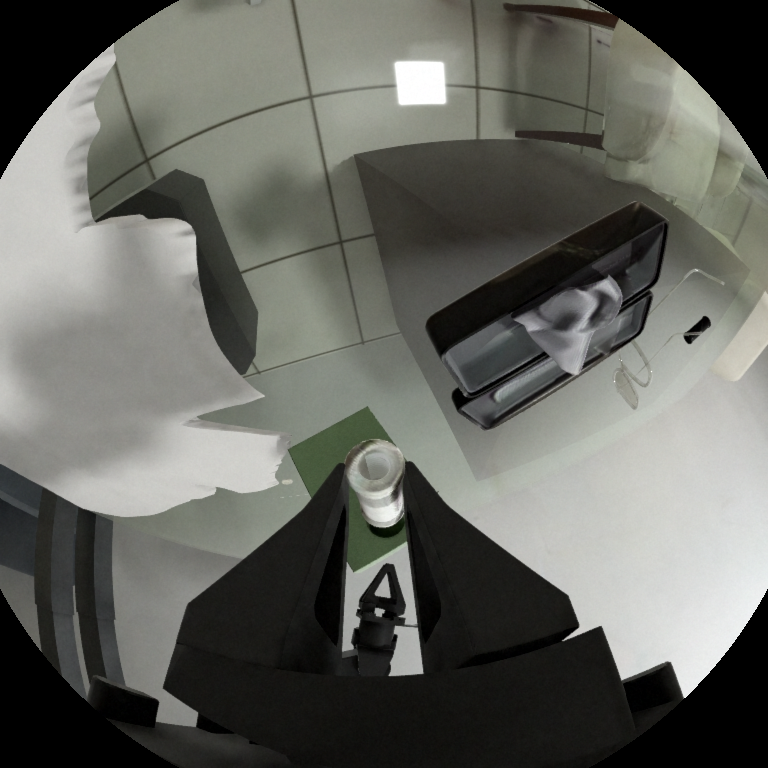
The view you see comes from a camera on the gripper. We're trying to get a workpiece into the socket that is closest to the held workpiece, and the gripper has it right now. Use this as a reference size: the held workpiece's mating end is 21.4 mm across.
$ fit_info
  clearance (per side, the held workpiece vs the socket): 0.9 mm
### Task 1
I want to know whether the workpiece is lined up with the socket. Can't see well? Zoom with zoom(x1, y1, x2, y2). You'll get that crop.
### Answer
zoom(360, 450, 470, 560)
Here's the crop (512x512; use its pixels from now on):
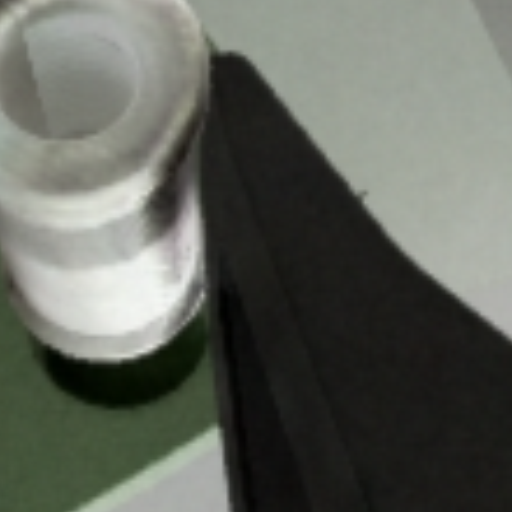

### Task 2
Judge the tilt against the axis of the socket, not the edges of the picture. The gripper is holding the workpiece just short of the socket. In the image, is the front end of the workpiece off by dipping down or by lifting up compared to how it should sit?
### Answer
down

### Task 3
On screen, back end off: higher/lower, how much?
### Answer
Higher, 4°
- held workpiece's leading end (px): [106, 264]
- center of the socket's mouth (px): [118, 320]
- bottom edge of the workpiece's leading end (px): [106, 362]
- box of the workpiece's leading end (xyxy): [5, 170, 209, 362]
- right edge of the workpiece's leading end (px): [210, 262]
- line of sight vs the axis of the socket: 11°
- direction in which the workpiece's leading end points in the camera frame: [0.07, 0.64, 0.76]
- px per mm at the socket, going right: 7.9
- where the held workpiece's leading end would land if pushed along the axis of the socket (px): [122, 321]
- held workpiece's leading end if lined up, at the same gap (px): [102, 263]
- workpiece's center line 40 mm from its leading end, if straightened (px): [76, 150]
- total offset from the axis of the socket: 0.5 mm
